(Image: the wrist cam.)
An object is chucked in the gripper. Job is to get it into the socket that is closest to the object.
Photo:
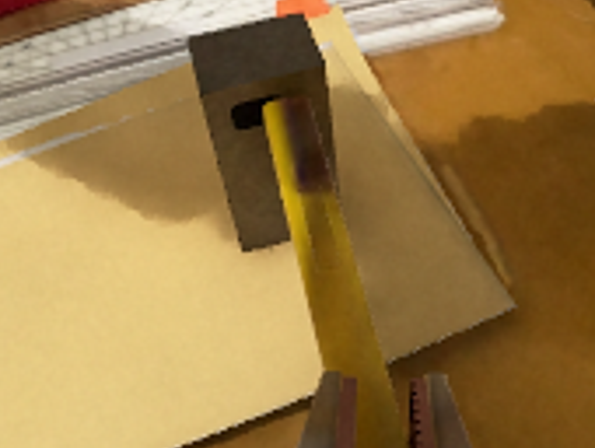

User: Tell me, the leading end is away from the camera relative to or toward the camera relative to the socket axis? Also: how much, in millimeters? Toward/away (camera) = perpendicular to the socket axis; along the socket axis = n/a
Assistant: Toward, 0.9 mm
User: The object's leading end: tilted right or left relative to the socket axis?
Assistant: Right
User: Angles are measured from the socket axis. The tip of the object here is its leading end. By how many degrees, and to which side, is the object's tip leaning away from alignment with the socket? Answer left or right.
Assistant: 3 degrees, right
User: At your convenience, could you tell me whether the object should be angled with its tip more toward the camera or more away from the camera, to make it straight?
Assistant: Away
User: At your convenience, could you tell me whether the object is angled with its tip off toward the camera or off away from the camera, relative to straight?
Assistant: Toward
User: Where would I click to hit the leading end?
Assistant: (285, 104)
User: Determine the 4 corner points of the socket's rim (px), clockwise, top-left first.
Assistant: (228, 105), (281, 92), (286, 119), (234, 132)
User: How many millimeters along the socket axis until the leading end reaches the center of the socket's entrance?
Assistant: 1.2 mm
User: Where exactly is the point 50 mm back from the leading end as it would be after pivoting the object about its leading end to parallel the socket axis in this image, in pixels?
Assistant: (330, 233)
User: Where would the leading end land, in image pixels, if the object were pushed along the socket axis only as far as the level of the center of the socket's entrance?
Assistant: (284, 101)
